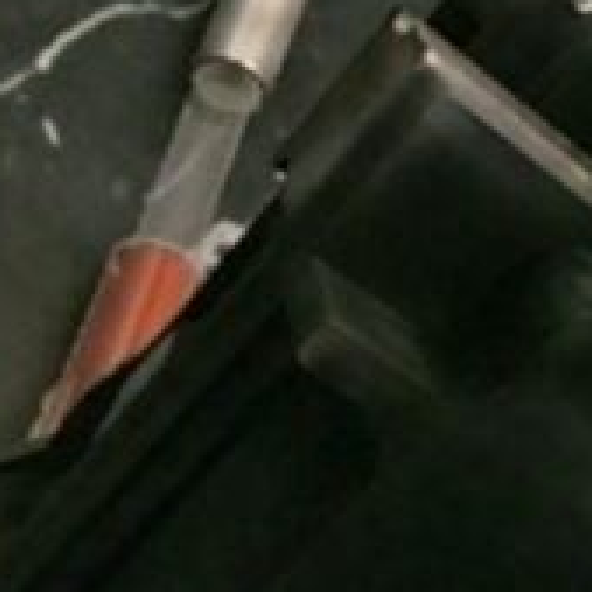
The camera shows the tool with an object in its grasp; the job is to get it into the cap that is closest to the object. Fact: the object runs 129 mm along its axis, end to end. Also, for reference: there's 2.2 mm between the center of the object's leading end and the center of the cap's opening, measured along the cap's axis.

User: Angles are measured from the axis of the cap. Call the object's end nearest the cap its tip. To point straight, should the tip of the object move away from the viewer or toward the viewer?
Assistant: toward
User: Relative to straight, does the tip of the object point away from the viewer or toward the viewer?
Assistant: away
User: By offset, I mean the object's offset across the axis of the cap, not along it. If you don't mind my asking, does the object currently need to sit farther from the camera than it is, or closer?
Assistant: closer
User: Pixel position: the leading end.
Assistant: [218, 104]
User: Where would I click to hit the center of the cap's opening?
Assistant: [227, 87]
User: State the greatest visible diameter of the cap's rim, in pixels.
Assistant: 70
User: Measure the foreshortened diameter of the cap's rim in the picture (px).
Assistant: 48
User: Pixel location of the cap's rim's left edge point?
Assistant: [194, 73]
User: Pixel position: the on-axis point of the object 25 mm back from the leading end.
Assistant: [177, 213]
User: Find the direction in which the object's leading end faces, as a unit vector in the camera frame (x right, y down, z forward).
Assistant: [0.30, -0.77, 0.57]
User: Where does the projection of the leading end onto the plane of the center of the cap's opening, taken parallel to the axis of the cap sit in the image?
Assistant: [221, 95]
